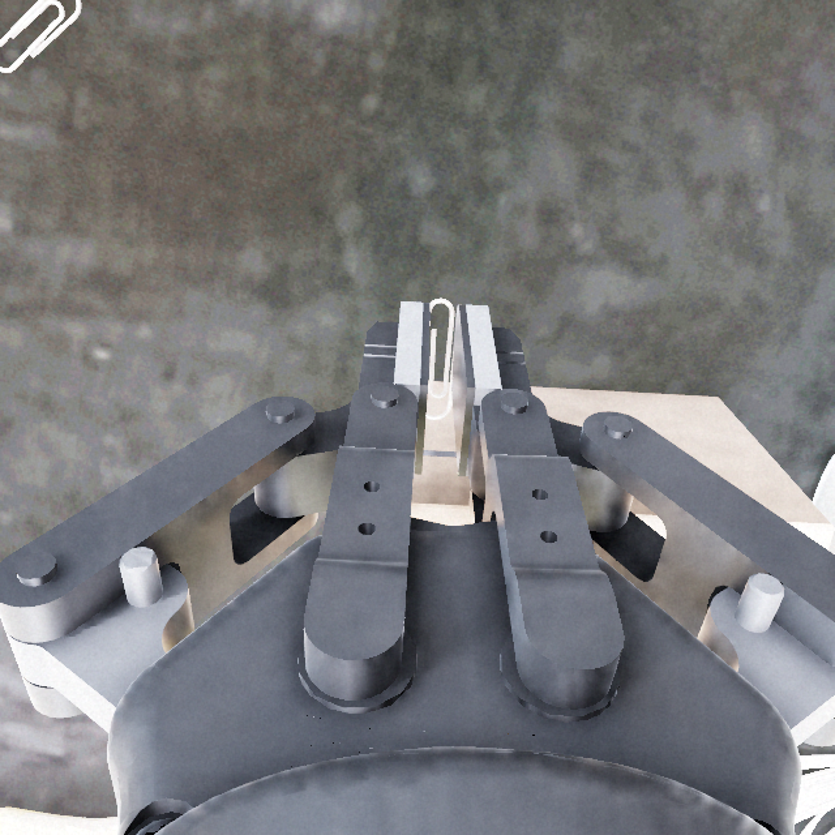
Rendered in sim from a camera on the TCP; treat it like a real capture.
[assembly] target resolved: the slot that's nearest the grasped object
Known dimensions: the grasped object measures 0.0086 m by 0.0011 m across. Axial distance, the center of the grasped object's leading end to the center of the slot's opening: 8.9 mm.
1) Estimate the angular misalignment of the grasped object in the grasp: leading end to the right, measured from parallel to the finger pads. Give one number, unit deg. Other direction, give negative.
-2
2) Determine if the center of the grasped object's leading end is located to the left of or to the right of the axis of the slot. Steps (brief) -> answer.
Leading end at (433, 419), slot at (438, 453)
Gap along the axis ≈ 8.9 mm
Pushed straight in, it lands at (430, 453)
Its miss has a component of 7.8 px to the left
Scale that way ≈ 4.07 px/mm
Offset = 7.8 / 4.07 = 1.9 mm
Final answer: Left
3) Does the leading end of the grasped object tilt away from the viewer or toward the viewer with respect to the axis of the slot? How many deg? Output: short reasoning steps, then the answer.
If it were straight, the grasped object would be seen about 66° from end-on
It's seen about 77° from end-on
Its tail end leans 77 - 66 = 11° away from the viewer, so its leading end points toward the viewer
Final answer: 11° toward
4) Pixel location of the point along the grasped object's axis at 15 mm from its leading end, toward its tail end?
(438, 358)
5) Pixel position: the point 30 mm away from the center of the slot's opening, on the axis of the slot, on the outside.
(448, 337)
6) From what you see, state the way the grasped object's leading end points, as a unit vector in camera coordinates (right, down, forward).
[-0.08, 0.97, 0.22]
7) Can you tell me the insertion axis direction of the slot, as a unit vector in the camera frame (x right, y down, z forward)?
[-0.06, 0.91, 0.41]
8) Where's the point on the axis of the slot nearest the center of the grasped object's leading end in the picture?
(441, 420)
